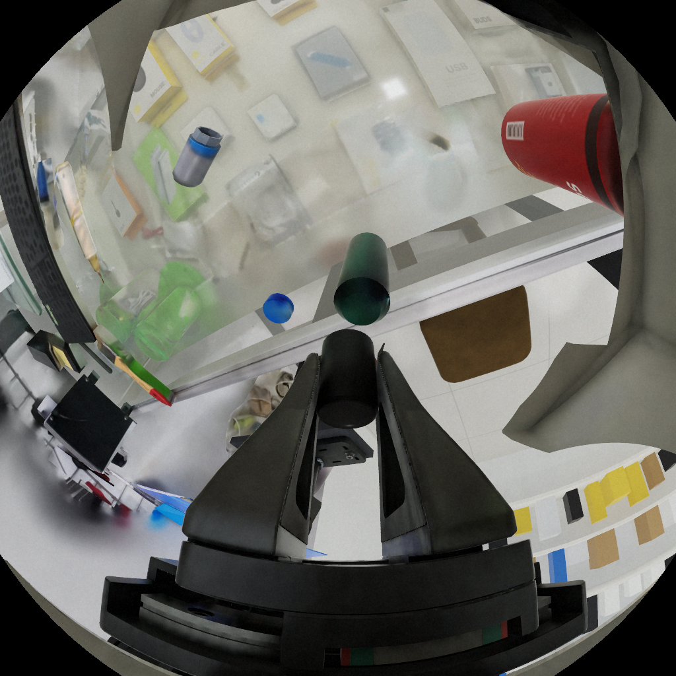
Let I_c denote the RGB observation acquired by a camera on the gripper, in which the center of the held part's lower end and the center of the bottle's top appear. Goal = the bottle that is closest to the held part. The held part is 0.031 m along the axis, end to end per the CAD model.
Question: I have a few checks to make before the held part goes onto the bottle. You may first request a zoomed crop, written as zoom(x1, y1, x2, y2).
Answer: zoom(250, 290, 430, 470)
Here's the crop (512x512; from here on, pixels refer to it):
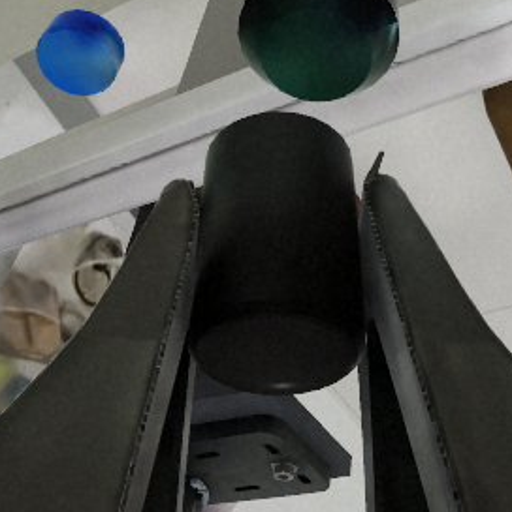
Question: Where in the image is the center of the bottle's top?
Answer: (315, 57)
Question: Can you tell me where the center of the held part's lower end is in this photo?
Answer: (279, 166)
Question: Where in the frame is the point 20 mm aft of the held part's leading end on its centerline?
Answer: (277, 279)
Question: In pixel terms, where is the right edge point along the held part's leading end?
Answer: (352, 171)
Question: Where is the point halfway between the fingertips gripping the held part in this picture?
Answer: (279, 206)
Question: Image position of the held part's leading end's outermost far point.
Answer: (272, 214)
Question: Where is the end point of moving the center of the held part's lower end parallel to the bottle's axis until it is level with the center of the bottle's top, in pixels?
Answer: (295, 58)
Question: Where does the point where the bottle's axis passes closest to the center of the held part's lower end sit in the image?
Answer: (303, 165)
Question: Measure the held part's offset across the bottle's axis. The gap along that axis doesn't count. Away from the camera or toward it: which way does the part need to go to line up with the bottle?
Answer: toward
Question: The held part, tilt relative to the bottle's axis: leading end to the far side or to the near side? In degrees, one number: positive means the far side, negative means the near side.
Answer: -3
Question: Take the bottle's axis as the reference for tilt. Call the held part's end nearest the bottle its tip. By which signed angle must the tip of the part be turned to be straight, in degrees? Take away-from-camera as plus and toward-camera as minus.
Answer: +3°
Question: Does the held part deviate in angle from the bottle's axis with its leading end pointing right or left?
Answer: left
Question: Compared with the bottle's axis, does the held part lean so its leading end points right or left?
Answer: left
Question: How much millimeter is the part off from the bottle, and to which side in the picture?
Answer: 3.4 mm to the left
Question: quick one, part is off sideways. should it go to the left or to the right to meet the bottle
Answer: to the right
